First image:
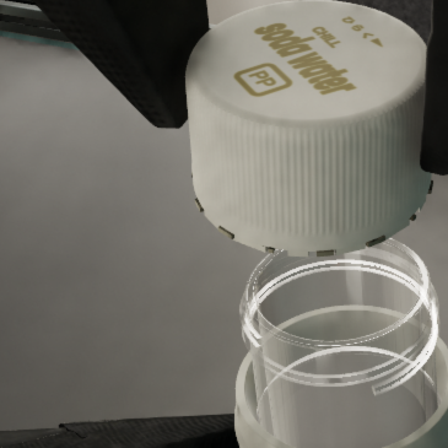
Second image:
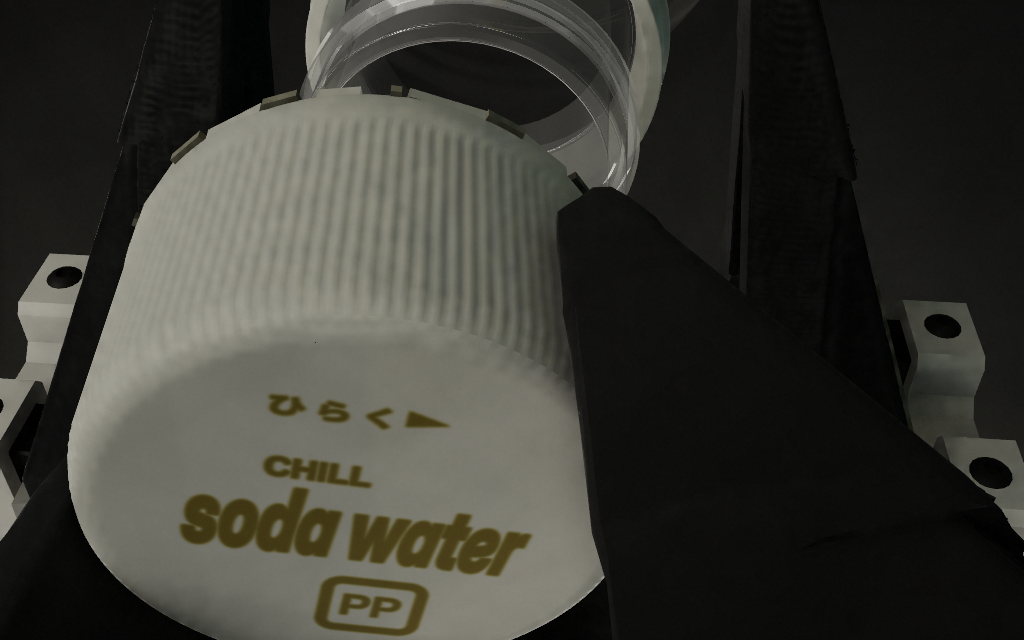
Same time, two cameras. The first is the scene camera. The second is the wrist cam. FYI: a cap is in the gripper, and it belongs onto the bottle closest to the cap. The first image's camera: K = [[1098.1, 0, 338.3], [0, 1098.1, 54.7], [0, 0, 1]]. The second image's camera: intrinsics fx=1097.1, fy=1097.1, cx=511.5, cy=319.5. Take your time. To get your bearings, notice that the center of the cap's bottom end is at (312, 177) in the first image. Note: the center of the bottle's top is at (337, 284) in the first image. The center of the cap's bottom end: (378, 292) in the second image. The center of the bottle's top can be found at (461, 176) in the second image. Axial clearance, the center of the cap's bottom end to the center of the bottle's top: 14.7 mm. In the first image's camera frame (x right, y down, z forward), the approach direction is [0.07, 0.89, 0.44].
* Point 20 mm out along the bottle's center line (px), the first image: (325, 153)
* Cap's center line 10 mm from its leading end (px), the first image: (311, 112)
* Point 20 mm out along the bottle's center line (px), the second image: (424, 360)
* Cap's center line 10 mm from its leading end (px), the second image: (369, 407)
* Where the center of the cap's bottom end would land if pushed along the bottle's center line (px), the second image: (411, 166)
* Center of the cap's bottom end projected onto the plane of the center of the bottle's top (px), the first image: (321, 270)
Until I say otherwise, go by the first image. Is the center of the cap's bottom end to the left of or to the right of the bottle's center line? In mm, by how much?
2 mm left
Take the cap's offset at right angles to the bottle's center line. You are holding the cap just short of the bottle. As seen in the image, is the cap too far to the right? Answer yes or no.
No
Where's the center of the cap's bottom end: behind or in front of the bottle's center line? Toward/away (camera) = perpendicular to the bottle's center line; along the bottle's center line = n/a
Behind
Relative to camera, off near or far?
Far
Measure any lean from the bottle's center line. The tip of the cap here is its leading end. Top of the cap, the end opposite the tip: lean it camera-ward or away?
Away
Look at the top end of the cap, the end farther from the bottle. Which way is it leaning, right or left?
Right
